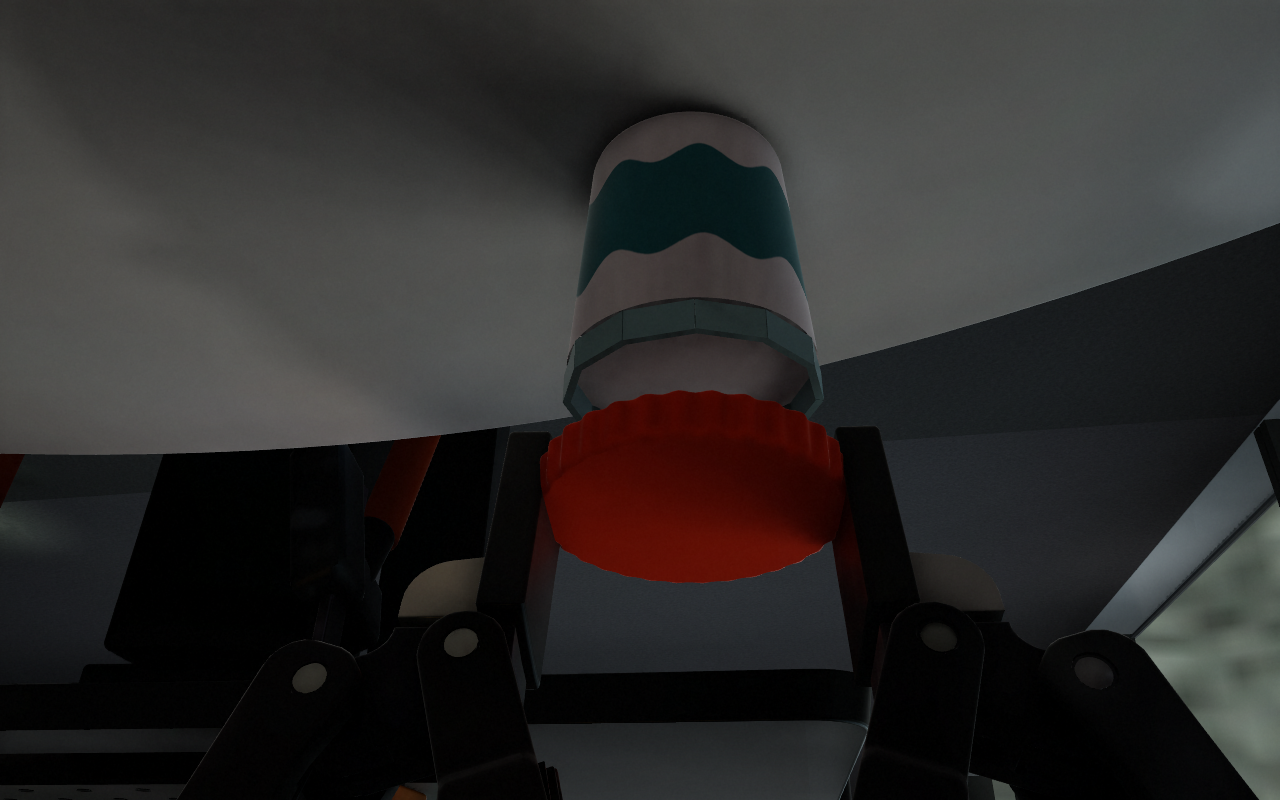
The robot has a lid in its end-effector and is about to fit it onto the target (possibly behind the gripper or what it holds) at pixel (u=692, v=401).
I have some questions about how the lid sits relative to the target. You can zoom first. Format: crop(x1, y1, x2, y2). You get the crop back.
crop(440, 180, 980, 720)
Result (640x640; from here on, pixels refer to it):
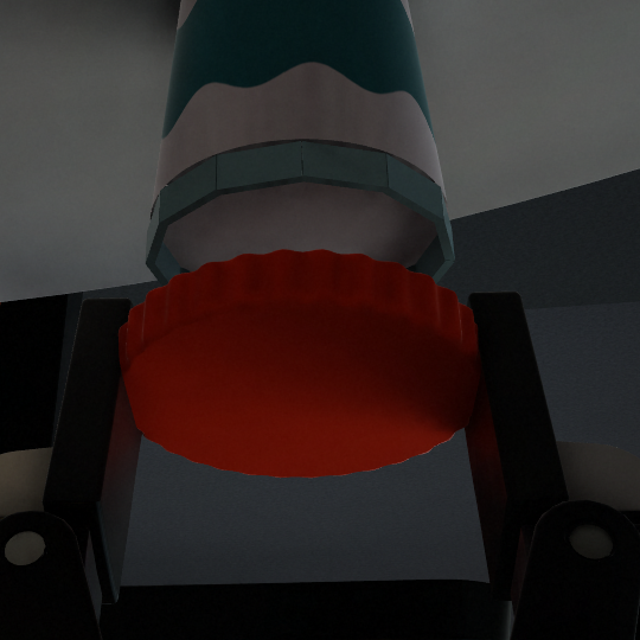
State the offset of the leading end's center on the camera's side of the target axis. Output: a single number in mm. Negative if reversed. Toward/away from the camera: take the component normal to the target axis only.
-0.3
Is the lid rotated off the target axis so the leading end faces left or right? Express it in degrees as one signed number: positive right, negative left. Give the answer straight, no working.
0
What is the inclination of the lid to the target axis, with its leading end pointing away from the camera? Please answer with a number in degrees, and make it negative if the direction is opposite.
6
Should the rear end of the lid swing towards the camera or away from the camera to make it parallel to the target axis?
Away
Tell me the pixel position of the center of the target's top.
x=299, y=262
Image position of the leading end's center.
x=298, y=353
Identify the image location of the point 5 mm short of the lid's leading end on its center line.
x=298, y=383
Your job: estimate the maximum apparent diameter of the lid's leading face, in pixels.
367 px
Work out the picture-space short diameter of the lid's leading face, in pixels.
189 px
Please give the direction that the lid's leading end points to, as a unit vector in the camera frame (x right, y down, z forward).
[0.02, -0.81, 0.58]
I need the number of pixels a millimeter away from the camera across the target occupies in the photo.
3.3
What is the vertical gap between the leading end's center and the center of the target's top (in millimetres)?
14.7 mm
